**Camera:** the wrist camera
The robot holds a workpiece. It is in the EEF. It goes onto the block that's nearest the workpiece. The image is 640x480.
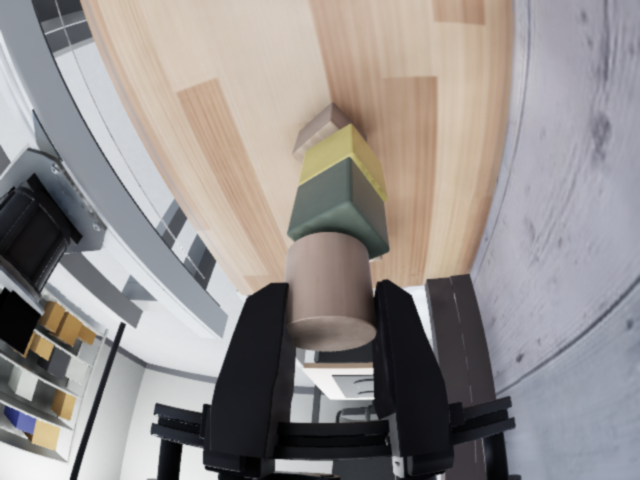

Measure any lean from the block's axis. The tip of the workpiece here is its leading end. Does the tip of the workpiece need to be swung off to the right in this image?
Yes.
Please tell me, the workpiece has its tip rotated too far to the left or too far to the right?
Too far to the left.
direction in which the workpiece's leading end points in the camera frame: [0.00, -0.76, 0.65]
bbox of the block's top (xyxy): [284, 202, 392, 276]
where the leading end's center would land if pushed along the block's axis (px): [327, 251]
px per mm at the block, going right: 2.9
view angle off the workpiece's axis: 53 deg
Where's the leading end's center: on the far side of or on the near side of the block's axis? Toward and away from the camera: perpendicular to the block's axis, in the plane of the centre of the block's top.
far side
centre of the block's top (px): [339, 244]
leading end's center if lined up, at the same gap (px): [339, 253]
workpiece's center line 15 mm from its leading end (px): [328, 297]
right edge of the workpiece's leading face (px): [368, 259]
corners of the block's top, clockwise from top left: [284, 235], [350, 202], [392, 253], [331, 276]
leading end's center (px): [327, 259]
